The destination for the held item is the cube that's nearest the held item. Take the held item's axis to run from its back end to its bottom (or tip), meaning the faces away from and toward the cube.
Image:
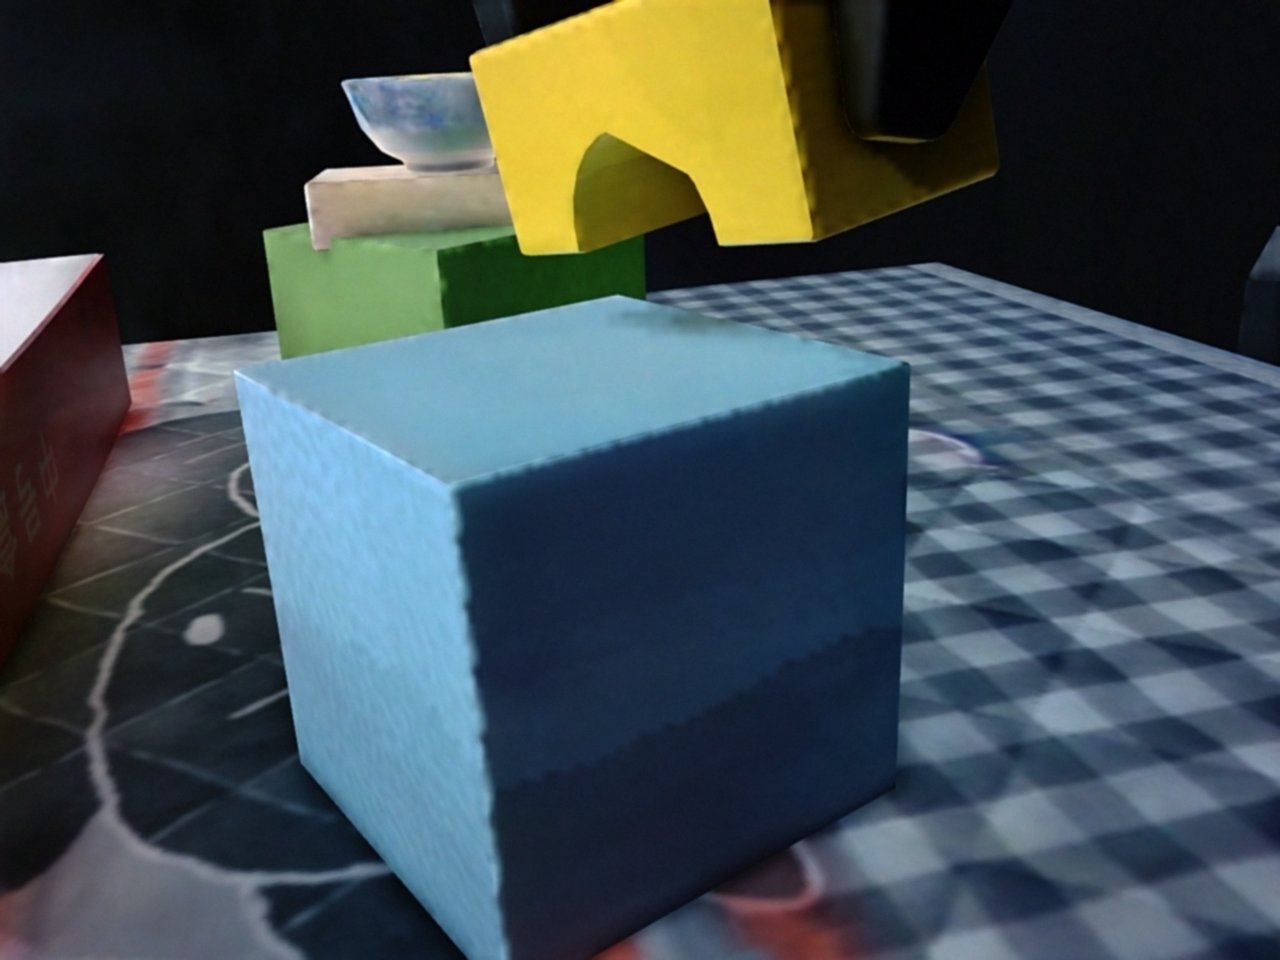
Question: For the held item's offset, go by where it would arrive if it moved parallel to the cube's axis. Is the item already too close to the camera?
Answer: No
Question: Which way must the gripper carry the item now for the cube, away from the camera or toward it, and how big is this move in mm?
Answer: Toward the camera, 8 mm.
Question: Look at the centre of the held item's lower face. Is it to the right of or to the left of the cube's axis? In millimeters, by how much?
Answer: 22 mm right
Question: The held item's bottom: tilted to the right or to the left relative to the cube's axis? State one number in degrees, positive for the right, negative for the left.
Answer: 11
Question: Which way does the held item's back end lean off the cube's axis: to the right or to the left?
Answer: left
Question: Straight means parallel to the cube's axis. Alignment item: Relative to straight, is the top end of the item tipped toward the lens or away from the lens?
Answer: The top end is tipped 2° away from the lens.
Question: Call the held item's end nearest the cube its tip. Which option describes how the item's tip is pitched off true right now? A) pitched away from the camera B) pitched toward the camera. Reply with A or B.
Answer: B
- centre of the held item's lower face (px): (734, 220)
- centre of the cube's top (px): (557, 363)
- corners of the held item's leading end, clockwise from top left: (519, 257), (682, 204), (1006, 173), (814, 244)
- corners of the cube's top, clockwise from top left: (228, 366), (618, 292), (914, 360), (448, 488)
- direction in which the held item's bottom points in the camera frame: [0.23, 0.92, 0.31]
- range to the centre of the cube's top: 14.4 cm
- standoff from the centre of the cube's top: 15 mm
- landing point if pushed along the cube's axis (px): (736, 339)
